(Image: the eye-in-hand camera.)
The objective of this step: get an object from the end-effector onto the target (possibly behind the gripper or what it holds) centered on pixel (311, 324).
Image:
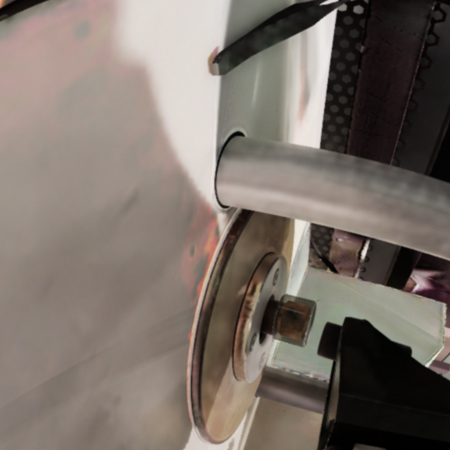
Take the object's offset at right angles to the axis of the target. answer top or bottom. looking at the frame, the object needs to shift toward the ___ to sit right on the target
top
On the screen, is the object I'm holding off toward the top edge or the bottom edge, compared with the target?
bottom
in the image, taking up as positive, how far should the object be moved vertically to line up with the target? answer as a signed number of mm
+5.4 mm
